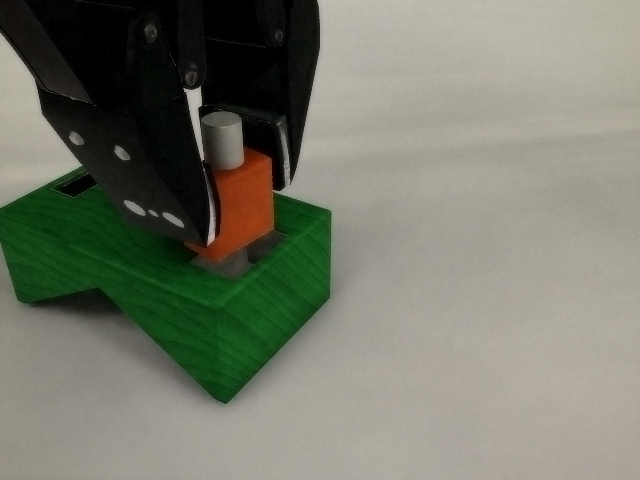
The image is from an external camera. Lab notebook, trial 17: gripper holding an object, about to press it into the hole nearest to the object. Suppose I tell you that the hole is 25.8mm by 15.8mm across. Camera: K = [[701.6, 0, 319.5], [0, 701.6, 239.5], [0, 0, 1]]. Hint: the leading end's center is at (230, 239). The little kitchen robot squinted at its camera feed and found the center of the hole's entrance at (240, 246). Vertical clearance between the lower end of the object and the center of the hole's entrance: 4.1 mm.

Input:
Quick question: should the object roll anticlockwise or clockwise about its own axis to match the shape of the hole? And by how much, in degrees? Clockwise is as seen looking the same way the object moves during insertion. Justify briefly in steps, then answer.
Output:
Across its leading end, its midline runs from (198, 257) to (260, 223)
Matched to the hole, that would run from (204, 260) to (255, 221)
So it's rolled about 10° clockwise
Answer: anticlockwise, 10°

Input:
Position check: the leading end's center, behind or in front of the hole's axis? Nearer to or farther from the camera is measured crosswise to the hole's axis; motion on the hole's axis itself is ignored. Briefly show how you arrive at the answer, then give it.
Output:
Leading end at (230, 239), hole at (240, 246)
Gap along the axis ≈ 4.1 mm
Pushed straight in, it lands at (231, 252)
Its miss has a component of 5.0 px toward the viewer
Scale that way ≈ 2.0 px/mm
Offset = 5.0 / 2.0 = 2.5 mm
Answer: in front

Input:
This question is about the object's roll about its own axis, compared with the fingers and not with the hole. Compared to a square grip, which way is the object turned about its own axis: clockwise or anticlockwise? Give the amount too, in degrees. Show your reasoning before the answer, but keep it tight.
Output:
Across its leading end, its midline runs from (198, 257) to (260, 223)
Square in the fingers, that would run from (204, 260) to (255, 221)
So it's rolled about 10° clockwise
Answer: clockwise, 10°

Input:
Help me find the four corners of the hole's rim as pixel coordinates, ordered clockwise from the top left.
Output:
(186, 260), (244, 217), (290, 233), (234, 279)

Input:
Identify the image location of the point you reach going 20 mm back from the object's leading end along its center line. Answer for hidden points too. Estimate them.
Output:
(225, 175)

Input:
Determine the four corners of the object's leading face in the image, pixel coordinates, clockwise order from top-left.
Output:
(183, 248), (244, 215), (276, 231), (215, 267)

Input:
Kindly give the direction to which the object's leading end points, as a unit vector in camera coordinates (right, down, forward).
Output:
[0.00, 0.84, 0.55]

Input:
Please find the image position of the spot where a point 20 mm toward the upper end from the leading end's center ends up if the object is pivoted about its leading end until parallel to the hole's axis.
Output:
(225, 176)
